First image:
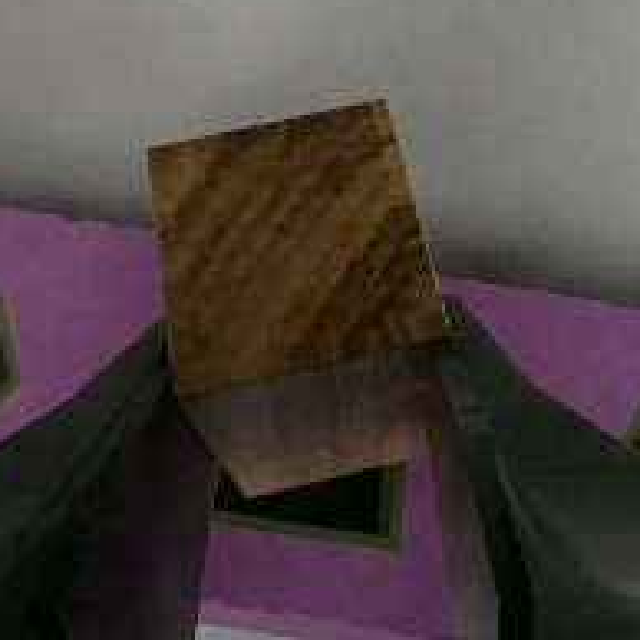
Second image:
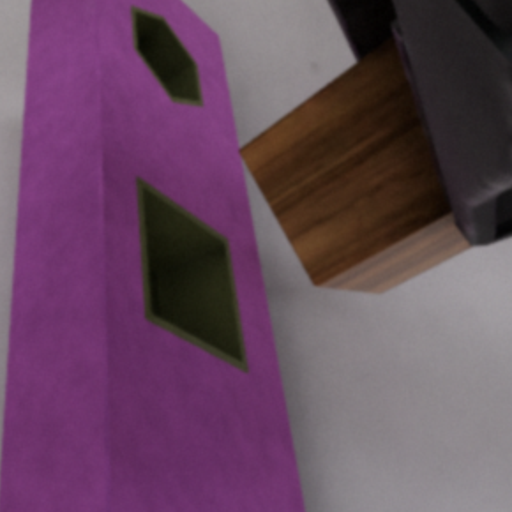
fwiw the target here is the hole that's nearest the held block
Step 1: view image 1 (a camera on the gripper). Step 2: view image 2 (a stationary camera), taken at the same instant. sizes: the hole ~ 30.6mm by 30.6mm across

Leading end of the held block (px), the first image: (322,376)
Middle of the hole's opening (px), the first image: (311,427)
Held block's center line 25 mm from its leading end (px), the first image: (310,328)
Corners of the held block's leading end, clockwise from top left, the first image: (217,306), (391,267), (437,453), (245,499)
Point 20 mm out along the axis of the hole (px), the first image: (320,392)
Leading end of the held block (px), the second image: (309,224)
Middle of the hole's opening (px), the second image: (192,273)
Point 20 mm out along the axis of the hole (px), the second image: (276,238)
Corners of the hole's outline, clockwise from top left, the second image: (142,186), (224,242), (242,362), (151,313)
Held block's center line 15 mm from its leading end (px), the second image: (382,179)
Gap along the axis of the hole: 26.8 mm
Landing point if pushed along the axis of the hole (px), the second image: (192,273)
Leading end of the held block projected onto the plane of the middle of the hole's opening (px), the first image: (309,425)
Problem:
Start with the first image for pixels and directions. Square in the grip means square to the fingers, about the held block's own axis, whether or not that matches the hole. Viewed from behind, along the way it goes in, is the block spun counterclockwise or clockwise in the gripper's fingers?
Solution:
counterclockwise
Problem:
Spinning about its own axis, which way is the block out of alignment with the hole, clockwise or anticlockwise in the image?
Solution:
It's out anticlockwise.
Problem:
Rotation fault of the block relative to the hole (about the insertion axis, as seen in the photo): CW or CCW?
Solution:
CCW
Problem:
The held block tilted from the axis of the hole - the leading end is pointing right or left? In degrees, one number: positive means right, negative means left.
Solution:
7
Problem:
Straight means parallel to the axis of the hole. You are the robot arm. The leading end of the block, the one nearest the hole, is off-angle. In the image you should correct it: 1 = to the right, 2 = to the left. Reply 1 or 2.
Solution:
2
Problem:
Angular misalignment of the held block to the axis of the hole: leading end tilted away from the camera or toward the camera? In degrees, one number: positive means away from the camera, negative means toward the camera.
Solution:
5
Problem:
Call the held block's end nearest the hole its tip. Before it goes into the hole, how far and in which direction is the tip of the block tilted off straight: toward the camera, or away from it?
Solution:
5° away from the camera
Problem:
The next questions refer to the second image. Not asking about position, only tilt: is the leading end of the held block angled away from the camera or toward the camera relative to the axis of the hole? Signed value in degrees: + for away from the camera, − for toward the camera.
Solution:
-1
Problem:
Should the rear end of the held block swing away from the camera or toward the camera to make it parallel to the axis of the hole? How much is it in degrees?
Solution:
1 deg toward
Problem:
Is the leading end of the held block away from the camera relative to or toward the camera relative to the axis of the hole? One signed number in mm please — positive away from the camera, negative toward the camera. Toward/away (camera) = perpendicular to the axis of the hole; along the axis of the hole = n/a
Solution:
0.4
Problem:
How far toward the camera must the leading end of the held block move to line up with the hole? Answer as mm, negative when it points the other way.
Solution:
0.4
